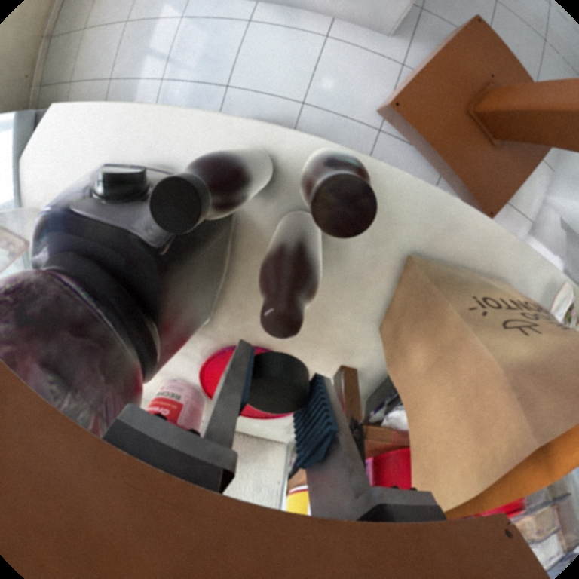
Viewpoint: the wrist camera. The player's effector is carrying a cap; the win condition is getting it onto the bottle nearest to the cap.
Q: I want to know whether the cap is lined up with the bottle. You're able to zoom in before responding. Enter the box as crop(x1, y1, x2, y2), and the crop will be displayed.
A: crop(220, 280, 340, 400)
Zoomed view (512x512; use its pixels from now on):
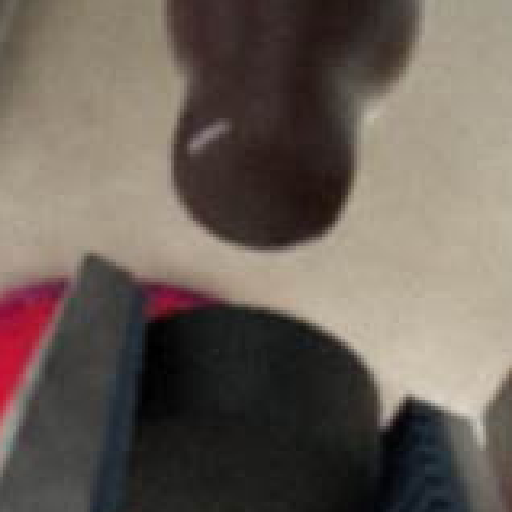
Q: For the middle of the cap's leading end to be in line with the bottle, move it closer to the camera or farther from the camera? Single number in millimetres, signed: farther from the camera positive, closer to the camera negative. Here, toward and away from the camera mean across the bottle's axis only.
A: +0.8
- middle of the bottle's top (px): (256, 198)
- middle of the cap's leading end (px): (244, 395)
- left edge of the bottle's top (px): (181, 184)
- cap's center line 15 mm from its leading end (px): (225, 501)
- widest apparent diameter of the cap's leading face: 276 px
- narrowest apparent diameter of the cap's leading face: 171 px
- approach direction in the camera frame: [0.10, -0.51, 0.85]
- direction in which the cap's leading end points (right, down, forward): [0.10, -0.54, 0.84]
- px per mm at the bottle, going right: 7.2
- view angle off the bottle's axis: 39 deg
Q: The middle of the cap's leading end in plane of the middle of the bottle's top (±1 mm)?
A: no
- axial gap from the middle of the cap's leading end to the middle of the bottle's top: 36.8 mm
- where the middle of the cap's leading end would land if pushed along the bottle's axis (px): (278, 197)
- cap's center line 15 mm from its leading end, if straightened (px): (225, 499)
